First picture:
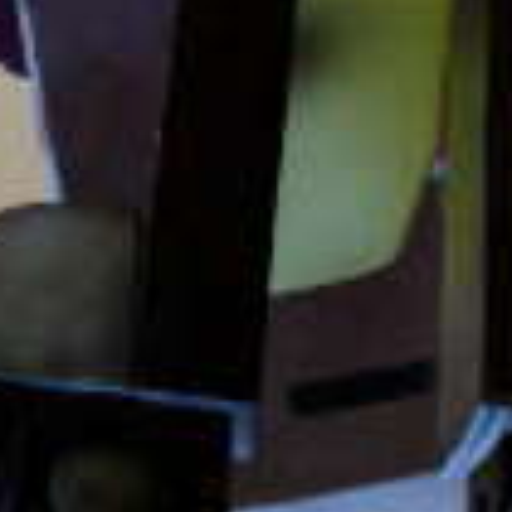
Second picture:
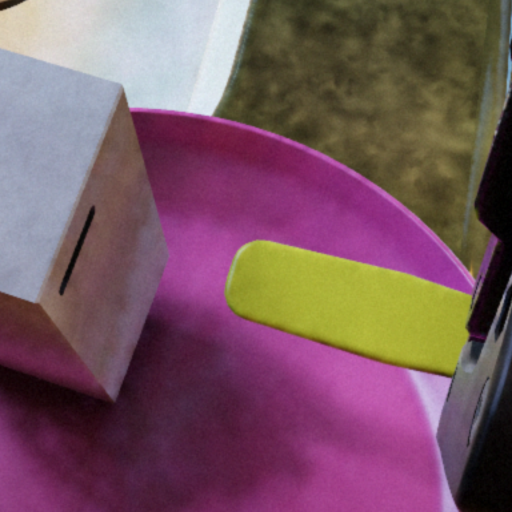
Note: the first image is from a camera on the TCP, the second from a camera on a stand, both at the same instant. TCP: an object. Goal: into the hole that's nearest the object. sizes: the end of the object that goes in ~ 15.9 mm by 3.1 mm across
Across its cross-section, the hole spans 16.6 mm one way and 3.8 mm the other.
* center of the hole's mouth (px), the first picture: (368, 388)
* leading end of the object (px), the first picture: (318, 273)
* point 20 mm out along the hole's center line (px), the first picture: (390, 330)
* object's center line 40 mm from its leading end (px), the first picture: (350, 98)
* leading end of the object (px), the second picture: (229, 272)
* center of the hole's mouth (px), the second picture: (77, 250)
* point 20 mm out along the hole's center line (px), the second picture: (187, 285)
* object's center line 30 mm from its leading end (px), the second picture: (398, 320)
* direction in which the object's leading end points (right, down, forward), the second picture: [-0.95, -0.28, 0.16]
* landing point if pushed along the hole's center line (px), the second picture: (94, 228)
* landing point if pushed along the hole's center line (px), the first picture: (299, 352)

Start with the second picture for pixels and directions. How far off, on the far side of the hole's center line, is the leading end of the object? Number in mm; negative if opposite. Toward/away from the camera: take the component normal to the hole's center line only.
7

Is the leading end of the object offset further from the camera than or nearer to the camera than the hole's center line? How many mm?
further, 7 mm

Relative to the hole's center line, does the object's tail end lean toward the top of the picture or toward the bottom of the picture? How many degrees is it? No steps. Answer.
up, 2°

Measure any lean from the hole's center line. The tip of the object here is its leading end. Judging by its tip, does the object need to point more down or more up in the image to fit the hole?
up
